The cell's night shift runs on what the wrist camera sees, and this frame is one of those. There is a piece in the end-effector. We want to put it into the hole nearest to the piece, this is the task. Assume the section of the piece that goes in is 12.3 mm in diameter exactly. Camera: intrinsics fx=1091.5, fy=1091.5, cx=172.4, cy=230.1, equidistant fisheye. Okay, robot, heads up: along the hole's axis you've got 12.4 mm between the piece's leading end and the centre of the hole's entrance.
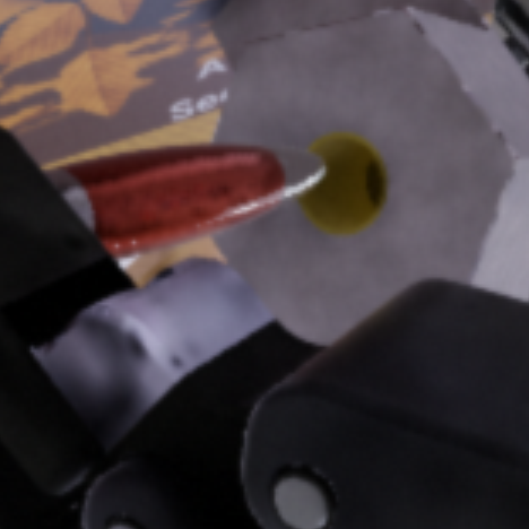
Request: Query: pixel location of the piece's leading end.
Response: [317, 167]
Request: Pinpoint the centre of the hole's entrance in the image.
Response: [341, 183]
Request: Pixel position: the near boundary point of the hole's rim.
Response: [383, 182]
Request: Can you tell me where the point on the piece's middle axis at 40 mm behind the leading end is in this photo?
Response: [137, 202]
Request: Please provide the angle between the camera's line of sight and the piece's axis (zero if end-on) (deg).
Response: 35.0°
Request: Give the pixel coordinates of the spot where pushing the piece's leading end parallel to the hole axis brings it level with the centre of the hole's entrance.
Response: [352, 166]
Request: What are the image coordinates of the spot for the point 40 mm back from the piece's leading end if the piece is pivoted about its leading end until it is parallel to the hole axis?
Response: [162, 171]
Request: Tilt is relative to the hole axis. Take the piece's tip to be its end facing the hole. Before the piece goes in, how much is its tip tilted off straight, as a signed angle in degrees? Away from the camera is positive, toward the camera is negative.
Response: -6.4°
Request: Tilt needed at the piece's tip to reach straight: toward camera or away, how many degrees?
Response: Away, 6.4°
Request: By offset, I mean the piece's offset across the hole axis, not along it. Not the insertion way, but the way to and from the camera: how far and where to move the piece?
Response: 2.3 mm farther from the camera
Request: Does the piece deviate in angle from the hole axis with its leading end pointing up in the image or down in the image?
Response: Up
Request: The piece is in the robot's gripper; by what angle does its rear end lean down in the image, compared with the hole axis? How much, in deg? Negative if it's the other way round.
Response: 5.2
